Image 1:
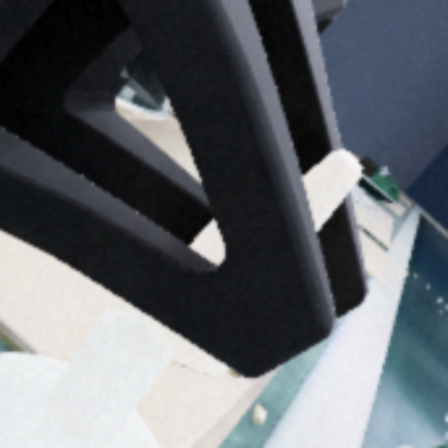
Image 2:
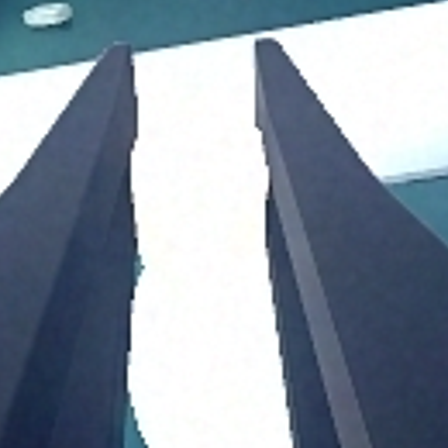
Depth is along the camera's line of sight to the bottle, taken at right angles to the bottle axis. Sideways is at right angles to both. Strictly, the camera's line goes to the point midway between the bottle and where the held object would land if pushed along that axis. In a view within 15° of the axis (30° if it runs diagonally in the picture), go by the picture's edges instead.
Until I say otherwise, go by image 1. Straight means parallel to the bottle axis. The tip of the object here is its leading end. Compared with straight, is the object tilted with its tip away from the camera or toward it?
It's tilted with its tip away from the camera.
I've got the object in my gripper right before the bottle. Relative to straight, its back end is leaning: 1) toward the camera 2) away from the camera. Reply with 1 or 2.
1
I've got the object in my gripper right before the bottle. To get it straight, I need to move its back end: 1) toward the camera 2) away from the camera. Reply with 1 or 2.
2
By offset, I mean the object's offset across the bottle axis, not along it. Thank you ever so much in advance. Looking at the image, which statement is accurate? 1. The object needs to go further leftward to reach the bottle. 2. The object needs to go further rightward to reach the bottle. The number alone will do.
1
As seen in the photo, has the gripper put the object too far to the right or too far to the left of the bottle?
It has put it too far to the right.
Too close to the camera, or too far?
Too far.
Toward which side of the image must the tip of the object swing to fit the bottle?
Right
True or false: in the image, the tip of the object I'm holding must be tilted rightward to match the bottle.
True
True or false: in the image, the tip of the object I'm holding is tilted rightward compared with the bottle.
False
